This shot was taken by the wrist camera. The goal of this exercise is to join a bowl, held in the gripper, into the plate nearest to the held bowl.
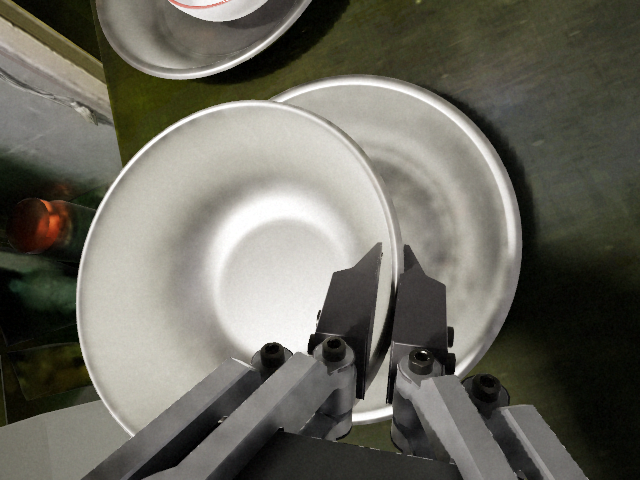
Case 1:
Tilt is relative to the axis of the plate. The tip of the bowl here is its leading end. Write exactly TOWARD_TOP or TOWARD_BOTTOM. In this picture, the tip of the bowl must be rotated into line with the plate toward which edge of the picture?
TOWARD_TOP
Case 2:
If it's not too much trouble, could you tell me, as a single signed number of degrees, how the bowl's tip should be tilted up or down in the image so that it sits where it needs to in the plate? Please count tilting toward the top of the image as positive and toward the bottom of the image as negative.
+2°
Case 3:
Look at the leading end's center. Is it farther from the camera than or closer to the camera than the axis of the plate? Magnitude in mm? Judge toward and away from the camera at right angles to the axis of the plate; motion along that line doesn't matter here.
farther, 10.1 mm
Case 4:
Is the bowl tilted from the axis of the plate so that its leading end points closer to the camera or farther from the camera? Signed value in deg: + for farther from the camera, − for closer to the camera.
-3
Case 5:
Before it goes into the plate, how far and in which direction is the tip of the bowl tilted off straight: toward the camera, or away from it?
3° toward the camera
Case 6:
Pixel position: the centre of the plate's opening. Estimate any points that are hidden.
(328, 239)
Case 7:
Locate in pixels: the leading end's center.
(280, 286)
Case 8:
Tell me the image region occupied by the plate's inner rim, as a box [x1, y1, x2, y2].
[187, 84, 507, 412]
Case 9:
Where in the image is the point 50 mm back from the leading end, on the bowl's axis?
(218, 270)
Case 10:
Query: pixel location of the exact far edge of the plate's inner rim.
(195, 201)
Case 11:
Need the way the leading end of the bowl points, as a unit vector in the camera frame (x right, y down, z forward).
[0.34, 0.20, 0.92]
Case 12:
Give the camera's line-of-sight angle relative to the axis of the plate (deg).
19 degrees
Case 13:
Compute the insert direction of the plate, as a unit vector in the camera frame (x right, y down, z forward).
[0.31, 0.15, 0.94]
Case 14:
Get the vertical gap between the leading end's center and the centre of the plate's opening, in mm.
14.8 mm
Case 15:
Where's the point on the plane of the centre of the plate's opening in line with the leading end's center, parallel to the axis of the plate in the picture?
(292, 287)
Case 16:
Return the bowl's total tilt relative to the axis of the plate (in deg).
4 degrees
